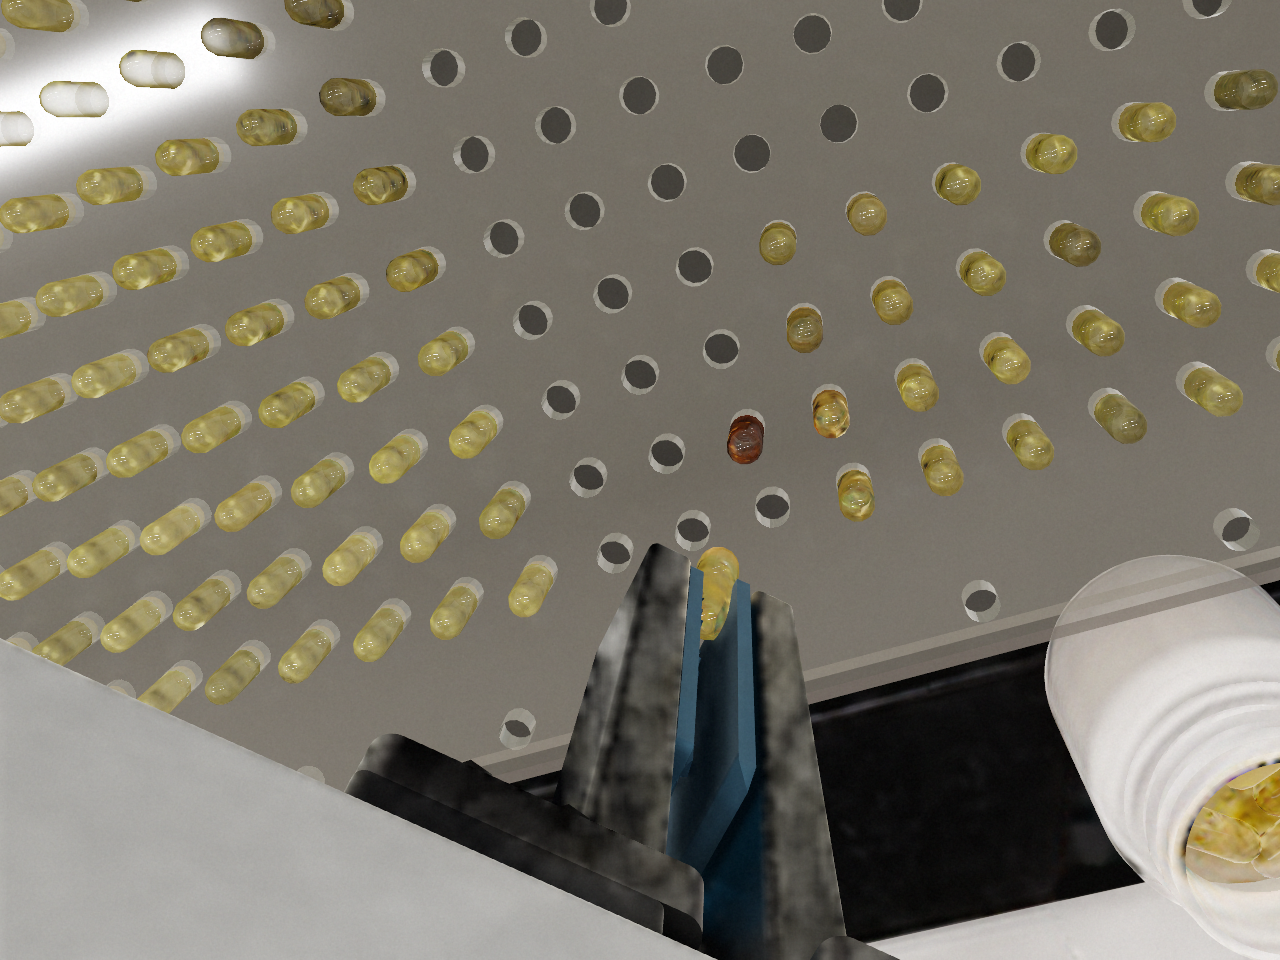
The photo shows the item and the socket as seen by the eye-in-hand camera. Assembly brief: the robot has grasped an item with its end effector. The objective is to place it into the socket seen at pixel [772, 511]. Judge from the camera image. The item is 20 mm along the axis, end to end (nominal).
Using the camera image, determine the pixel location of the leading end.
(720, 557)

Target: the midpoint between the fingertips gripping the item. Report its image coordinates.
(693, 632)

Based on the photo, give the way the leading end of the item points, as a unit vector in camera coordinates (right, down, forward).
[0.15, -0.45, 0.88]

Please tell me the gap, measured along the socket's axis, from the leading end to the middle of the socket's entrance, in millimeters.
49.4

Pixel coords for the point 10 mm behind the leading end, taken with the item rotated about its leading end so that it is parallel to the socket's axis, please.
(716, 579)

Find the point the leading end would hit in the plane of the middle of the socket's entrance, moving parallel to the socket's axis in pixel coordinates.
(734, 472)

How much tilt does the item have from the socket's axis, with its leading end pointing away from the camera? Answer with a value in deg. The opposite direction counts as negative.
-12.2

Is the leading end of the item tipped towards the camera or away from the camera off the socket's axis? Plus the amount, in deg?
12.2 deg towards

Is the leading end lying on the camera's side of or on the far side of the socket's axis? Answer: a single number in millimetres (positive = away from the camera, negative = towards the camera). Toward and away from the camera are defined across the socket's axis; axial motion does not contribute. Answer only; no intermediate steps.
-6.5
